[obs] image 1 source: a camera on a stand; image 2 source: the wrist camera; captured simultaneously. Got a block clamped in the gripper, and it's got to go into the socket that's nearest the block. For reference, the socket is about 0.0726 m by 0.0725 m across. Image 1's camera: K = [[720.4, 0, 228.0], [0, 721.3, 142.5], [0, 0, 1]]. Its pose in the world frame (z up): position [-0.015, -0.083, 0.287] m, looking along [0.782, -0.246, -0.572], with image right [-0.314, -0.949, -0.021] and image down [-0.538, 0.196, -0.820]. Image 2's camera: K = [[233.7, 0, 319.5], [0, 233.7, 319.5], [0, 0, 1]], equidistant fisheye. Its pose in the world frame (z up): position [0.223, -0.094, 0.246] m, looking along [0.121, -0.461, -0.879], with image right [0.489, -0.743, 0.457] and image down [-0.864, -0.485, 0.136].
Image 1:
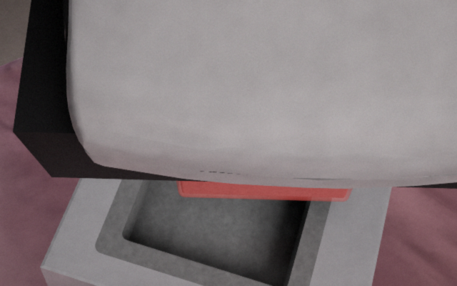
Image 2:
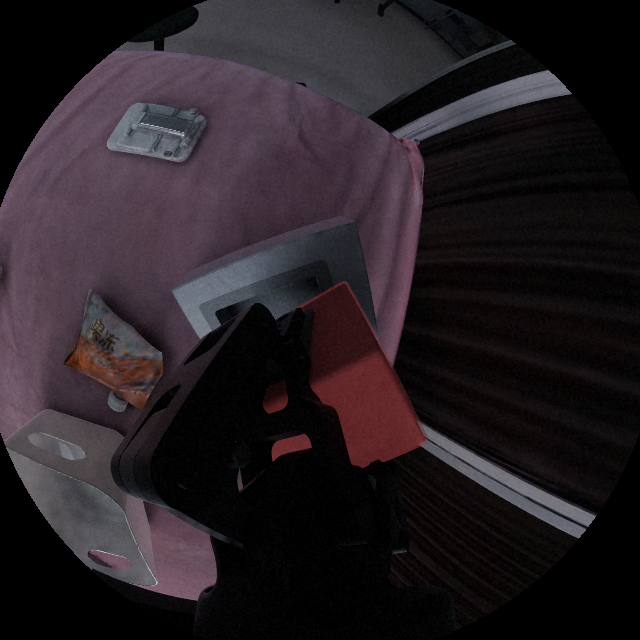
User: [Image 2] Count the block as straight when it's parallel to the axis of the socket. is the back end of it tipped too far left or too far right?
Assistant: left
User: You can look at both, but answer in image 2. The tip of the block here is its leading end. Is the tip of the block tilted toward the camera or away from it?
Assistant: away
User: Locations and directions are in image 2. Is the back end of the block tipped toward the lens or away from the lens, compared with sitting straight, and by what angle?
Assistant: Toward the lens, 4°
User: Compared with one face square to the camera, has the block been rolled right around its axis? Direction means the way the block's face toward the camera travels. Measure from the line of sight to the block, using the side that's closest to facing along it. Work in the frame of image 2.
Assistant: no
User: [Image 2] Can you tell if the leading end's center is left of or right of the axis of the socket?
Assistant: right
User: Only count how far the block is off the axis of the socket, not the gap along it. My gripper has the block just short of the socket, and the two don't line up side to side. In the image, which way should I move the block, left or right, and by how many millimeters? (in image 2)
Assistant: Left, 26.3 mm
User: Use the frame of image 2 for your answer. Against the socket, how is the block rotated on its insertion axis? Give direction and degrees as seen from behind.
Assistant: Anticlockwise 14°
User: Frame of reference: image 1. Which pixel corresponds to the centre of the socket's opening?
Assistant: (228, 188)
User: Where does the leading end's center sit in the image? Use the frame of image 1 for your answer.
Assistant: (265, 124)
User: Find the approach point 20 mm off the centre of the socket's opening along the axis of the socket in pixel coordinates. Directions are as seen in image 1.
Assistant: (232, 168)
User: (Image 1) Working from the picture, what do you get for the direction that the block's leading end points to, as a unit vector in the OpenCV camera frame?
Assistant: [0.01, 0.44, 0.90]
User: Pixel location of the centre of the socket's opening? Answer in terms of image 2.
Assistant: (282, 337)
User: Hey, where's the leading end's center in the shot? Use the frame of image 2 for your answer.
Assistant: (323, 349)
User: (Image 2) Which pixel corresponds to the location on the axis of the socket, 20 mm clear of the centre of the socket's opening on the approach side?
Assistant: (282, 355)
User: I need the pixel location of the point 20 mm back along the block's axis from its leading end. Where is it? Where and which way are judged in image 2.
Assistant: (325, 369)
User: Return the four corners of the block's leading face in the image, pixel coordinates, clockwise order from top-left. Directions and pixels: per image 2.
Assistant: (247, 335), (345, 278), (390, 360), (306, 401)
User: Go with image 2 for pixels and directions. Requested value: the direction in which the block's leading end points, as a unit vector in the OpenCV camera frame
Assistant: [-0.06, -0.45, 0.89]
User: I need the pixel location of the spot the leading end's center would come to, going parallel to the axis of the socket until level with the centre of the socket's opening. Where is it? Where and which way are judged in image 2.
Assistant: (318, 334)
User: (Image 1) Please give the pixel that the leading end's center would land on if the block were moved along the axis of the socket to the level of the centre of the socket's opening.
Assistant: (259, 144)
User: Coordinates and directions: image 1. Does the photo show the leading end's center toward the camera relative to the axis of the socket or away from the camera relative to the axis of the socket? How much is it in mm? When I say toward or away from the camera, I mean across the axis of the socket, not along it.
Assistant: away, 25.0 mm
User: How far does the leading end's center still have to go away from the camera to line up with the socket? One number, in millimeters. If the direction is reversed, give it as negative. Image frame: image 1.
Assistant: -25.0
